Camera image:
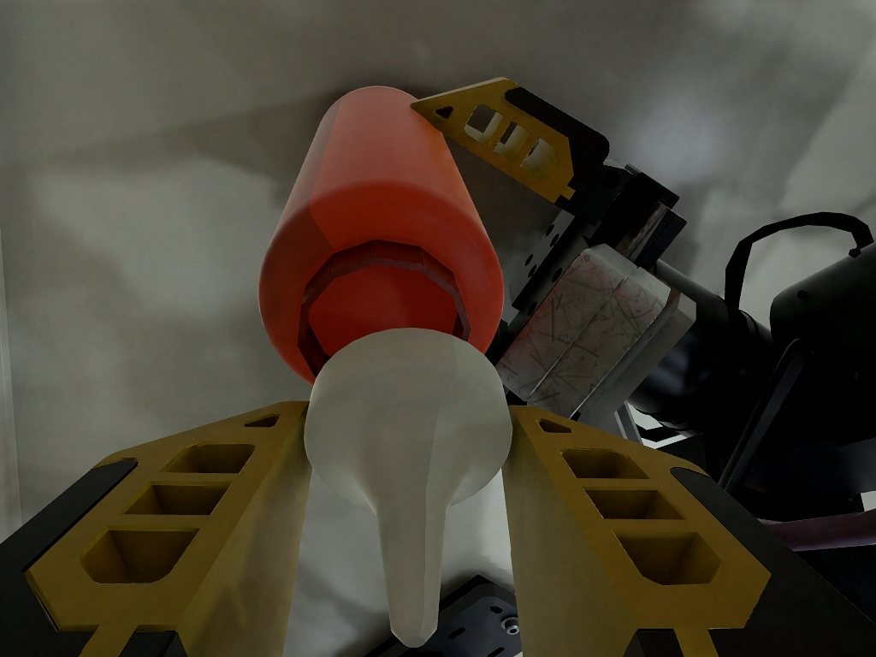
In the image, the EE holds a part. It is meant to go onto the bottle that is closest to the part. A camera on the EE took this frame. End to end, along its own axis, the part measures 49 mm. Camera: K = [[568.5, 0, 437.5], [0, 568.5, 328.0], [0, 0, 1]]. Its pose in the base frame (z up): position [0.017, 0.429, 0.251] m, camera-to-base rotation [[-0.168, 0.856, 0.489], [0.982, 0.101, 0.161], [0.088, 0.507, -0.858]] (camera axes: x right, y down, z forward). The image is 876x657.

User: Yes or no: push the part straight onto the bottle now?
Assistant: No. Tilt the part's tail end 2.8 deg towards the camera, pivoting on its leading end. Shift the part 4.2 mm left and 15.2 mm towards the camera. Then slide it straight on.
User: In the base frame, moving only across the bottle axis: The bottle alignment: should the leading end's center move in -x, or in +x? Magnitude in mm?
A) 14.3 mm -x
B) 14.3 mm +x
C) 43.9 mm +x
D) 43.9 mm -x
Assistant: A
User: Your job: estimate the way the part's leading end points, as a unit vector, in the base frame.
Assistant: [-0.05, 0.02, -1.00]
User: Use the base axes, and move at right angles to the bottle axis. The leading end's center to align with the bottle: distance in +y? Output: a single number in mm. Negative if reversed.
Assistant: -6.7
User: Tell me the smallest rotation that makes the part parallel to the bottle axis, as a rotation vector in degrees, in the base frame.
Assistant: [-1, -3, 0]
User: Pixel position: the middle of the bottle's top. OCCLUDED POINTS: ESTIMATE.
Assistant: [384, 337]
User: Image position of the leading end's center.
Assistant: [408, 405]
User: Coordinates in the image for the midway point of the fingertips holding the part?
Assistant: [409, 423]
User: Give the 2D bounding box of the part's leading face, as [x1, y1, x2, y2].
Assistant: [310, 324, 503, 472]
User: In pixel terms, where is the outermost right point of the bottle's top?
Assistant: [470, 333]
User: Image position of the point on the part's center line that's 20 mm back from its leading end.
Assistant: [410, 478]
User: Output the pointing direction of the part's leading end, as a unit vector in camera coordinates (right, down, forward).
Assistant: [-0.06, -0.55, 0.83]
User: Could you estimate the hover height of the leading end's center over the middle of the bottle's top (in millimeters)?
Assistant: 2.8
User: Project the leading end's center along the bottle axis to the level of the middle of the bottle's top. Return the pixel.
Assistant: [407, 397]
